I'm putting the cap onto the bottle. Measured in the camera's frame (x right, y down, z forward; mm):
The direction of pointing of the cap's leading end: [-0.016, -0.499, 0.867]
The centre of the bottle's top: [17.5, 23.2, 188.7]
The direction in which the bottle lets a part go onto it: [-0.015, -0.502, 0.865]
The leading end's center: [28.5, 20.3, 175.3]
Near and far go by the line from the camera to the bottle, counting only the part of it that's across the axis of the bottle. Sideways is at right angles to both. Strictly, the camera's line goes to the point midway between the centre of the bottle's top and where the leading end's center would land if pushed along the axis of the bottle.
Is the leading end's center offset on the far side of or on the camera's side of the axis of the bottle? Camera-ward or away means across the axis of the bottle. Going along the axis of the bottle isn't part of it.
Camera's side

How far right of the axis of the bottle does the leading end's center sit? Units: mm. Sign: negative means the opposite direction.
12.6

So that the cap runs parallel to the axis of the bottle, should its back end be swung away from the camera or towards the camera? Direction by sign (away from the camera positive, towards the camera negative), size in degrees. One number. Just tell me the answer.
0.2
